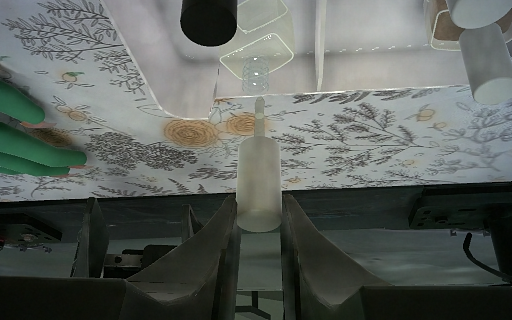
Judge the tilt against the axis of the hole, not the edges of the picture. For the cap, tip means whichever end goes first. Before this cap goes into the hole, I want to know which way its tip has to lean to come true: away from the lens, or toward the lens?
Toward the lens
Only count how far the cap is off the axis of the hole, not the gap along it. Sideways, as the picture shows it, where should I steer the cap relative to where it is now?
Further left
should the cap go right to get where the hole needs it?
no
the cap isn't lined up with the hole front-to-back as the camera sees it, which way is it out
forward, toward the camera
